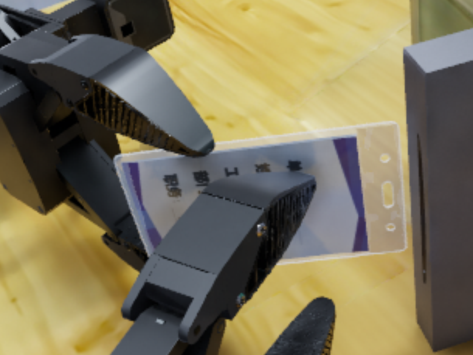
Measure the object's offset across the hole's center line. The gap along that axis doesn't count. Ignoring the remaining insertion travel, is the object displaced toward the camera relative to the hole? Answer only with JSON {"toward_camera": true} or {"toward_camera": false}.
{"toward_camera": true}
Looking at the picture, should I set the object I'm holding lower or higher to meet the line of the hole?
lower
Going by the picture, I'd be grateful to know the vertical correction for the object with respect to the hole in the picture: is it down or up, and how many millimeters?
Down, 13.1 mm
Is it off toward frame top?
Yes
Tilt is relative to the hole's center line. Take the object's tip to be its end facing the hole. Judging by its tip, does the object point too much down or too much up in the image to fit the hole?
down
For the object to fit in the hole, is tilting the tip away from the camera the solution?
Yes
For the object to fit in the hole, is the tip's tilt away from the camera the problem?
No
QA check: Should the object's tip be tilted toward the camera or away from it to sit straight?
The tip should be tilted 11° away from the camera.
